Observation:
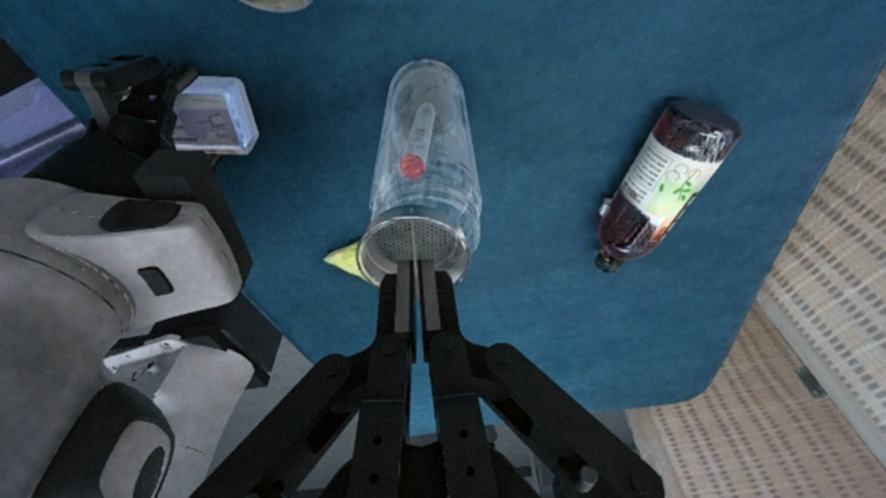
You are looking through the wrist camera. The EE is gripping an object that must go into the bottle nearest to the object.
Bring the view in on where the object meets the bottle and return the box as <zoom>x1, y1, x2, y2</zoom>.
<zoom>280, 30, 530, 280</zoom>
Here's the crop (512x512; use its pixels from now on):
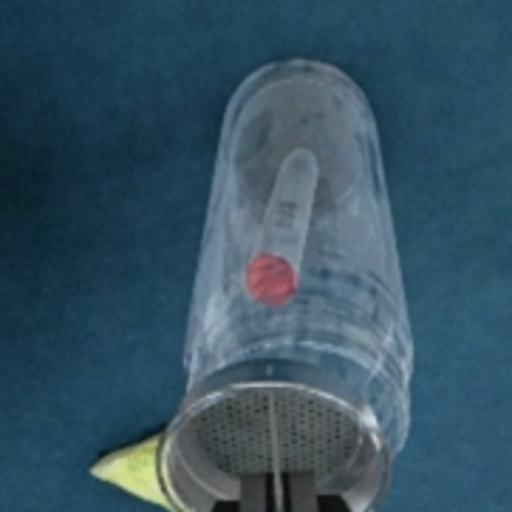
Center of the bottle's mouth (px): [298, 429]
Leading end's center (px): [276, 433]
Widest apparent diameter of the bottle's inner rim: 200 px
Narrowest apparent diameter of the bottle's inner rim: 147 px
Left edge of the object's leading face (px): [179, 430]
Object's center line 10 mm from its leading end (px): [274, 463]
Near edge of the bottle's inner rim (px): [301, 348]
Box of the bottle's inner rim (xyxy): [198, 349, 398, 497]
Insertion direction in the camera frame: [-0.03, -0.70, 0.71]
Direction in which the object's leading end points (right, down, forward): [-0.02, -0.69, 0.72]
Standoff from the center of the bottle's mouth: 23 mm
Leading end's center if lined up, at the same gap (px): [298, 492]
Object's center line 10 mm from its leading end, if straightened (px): [275, 464]
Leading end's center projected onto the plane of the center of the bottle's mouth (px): [278, 370]

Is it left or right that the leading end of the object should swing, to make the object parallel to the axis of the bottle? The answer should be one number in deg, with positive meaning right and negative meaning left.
-1

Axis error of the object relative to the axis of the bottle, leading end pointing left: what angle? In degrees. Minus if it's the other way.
-1

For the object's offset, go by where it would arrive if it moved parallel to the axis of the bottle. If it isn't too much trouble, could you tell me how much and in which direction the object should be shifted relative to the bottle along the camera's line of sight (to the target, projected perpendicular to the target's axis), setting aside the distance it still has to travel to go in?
20 mm away from the camera

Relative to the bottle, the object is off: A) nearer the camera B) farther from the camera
A
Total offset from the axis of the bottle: 21 mm
